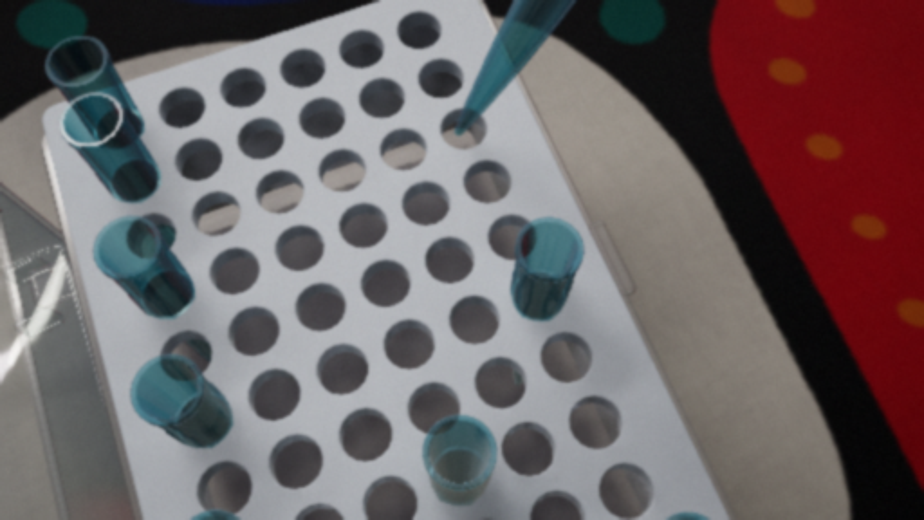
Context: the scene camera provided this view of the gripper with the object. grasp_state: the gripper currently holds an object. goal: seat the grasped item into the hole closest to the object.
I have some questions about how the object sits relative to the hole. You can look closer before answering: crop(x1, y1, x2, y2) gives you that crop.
crop(320, 20, 540, 240)
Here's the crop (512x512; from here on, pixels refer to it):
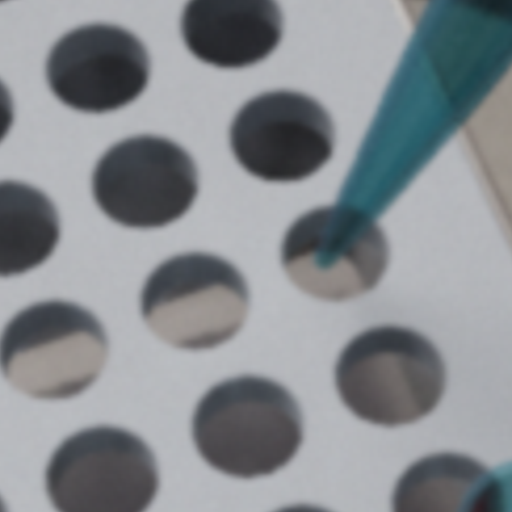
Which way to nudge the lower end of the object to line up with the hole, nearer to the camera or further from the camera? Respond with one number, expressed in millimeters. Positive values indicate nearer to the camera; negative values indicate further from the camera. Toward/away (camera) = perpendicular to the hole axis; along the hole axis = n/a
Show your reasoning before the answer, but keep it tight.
Lower end at (323, 260), hole at (335, 253)
Gap along the axis ≈ 1.3 mm
Pushed straight in, it lands at (323, 269)
Its miss has a component of 16.7 px nearer to the camera
Scale that way ≈ 12.31 px/mm
Offset = 16.7 / 12.31 = 1.4 mm
So: -1.4
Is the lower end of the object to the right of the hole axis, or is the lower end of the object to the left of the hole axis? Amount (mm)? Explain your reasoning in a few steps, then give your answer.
Lower end at (323, 260), hole at (335, 253)
Gap along the axis ≈ 1.3 mm
Pushed straight in, it lands at (323, 269)
Its miss has a component of 12.7 px to the left
Scale that way ≈ 14.09 px/mm
Offset = 12.7 / 14.09 = 0.9 mm
So: Left, 0.9 mm
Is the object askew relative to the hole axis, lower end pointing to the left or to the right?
Left
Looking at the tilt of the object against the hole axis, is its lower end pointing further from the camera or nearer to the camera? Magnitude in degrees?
Further, 5°
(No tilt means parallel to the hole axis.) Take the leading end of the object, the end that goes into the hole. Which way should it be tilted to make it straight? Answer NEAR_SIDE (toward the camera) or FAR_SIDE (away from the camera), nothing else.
NEAR_SIDE
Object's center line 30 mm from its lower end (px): (465, 42)
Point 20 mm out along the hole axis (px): (335, 90)
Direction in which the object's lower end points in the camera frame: [-0.28, 0.30, 0.91]
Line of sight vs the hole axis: 30°
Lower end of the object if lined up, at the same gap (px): (335, 243)
